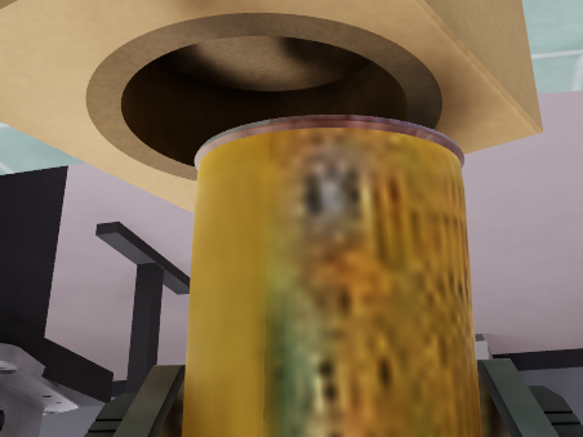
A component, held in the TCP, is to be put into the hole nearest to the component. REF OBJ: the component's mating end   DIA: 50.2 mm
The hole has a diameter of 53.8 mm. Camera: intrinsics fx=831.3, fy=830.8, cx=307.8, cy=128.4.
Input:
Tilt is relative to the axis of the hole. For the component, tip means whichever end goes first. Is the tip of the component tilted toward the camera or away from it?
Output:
toward
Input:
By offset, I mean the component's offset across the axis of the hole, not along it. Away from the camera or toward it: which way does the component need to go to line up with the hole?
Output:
toward
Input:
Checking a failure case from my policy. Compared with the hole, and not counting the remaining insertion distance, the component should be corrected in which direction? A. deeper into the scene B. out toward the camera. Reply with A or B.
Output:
B
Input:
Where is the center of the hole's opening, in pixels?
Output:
(265, 117)
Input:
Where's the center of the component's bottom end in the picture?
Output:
(329, 160)
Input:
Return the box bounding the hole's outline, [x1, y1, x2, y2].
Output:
[120, 35, 408, 176]
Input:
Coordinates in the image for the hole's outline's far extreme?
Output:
(270, 176)
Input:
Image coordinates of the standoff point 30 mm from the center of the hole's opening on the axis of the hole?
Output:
(263, 269)
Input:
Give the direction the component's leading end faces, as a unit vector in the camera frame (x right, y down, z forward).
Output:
[0.00, -0.94, 0.34]
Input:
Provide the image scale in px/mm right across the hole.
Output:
5.3
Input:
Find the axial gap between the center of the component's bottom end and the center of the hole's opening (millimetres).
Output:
7.8 mm
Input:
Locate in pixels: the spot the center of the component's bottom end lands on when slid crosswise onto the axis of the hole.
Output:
(265, 153)
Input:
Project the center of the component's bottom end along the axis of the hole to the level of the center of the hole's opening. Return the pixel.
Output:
(328, 124)
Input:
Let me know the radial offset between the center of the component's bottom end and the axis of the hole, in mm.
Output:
12.3 mm
